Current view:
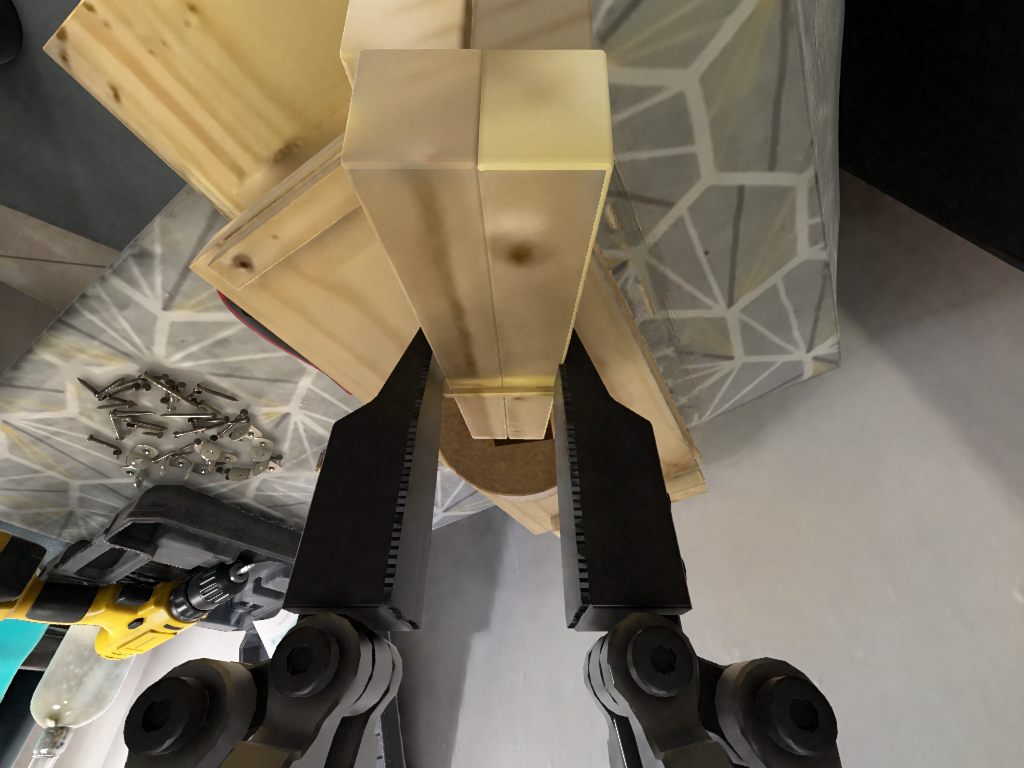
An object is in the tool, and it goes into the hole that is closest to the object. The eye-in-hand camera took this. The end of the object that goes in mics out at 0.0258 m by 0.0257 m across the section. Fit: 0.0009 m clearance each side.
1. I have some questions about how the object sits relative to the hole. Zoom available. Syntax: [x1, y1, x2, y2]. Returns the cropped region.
[350, 230, 650, 530]
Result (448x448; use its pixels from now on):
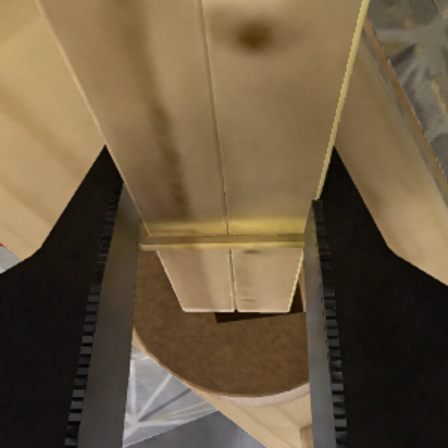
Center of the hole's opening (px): (246, 263)
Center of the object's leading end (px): (231, 255)
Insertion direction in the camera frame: [0.08, 0.30, 0.95]
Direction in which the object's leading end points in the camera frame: [0.01, 0.32, 0.95]
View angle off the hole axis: 15°
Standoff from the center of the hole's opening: 15.6 mm
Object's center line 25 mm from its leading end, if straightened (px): (219, 220)
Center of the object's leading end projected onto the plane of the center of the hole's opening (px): (237, 272)
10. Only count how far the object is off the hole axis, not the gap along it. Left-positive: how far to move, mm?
-2.7 mm
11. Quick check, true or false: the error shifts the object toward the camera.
True
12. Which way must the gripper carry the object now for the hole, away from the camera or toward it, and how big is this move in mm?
Away from the camera, 1.5 mm.
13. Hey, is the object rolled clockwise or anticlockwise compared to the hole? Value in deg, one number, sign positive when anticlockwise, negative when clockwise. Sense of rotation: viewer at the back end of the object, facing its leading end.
-7
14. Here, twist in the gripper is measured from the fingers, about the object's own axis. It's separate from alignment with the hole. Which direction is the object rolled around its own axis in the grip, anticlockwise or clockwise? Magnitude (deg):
Clockwise, 1°
